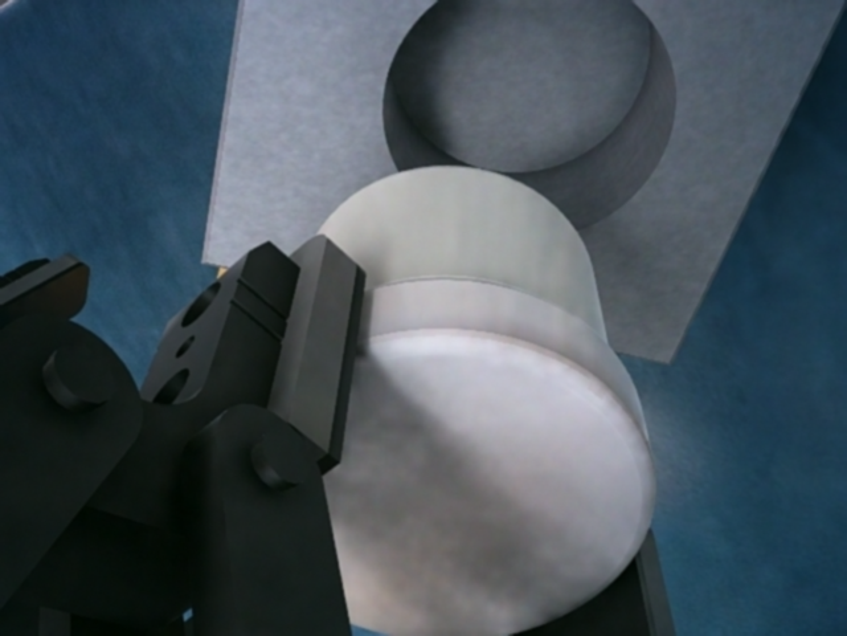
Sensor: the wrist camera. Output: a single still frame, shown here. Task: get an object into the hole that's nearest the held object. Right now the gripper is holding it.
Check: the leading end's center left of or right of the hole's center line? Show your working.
Leading end at [447, 291], hole at [528, 115]
Gap along the axis ≈ 34.0 mm
Pushed straight in, it lands at [448, 193]
Its miss has a component of 84.9 px left
Scale that way ≈ 5.39 px/mm
Offset = 84.9 / 5.39 = 15.8 mm
Answer: left
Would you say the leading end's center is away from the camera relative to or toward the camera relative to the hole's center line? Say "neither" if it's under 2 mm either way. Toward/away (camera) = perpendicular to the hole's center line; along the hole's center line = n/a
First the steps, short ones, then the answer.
Leading end at [447, 291], hole at [528, 115]
Gap along the axis ≈ 34.0 mm
Pushed straight in, it lands at [448, 193]
Its miss has a component of 72.0 px away from the camera
Scale that way ≈ 4.91 px/mm
Offset = 72.0 / 4.91 = 14.7 mm
Answer: away
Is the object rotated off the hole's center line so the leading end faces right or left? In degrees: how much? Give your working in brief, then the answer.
Leading end at [447, 291]
30 mm back along its center line: [445, 409]
If it were straight, that would be at [446, 409]
The difference has a component of 1.0 px left
At about 7.18 px/mm, that's 1.0 / 7.18 = 0.1 mm
Its back end leans asin(0.1 / 30) = 0° that way
Answer: 0°
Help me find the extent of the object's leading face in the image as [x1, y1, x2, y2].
[305, 162, 590, 401]
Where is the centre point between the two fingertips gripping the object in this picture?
[442, 442]
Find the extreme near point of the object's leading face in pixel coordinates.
[435, 161]
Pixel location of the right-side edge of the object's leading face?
[590, 282]
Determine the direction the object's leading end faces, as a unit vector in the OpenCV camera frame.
[0.03, -0.57, 0.82]
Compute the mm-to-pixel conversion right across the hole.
5.5
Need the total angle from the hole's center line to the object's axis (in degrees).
0°
